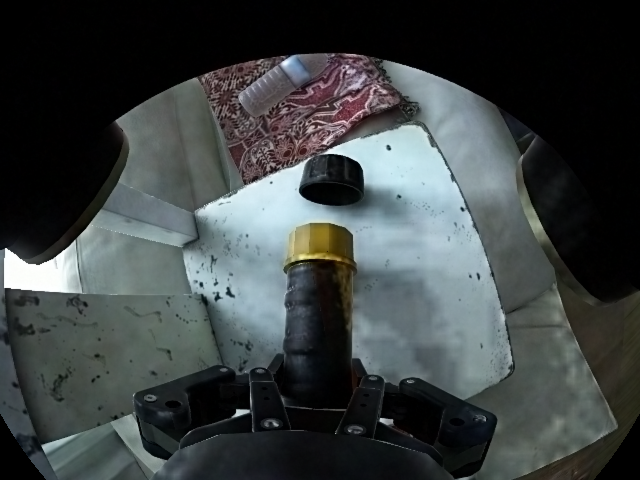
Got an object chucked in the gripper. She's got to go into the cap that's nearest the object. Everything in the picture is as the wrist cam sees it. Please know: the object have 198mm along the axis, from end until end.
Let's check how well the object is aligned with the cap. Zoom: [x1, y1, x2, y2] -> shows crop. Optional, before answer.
[130, 120, 480, 470]
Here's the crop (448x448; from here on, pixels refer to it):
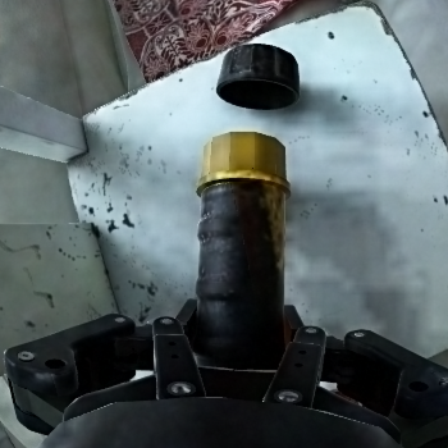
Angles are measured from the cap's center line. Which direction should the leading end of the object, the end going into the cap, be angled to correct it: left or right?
right
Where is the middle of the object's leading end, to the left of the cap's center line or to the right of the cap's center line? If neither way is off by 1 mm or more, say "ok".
Left
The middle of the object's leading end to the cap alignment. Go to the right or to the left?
Right
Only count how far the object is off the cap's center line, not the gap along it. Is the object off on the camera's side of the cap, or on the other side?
the camera's side
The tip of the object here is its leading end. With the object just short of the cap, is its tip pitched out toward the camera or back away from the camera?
Back away from the camera
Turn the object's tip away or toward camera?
toward
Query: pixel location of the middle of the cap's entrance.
[257, 96]
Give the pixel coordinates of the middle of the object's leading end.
[244, 151]
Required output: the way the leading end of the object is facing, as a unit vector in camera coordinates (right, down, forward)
[0.02, -0.90, 0.43]
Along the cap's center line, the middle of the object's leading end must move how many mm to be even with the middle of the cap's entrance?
37.2 mm
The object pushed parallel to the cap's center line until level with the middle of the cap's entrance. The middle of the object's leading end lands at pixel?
[250, 90]
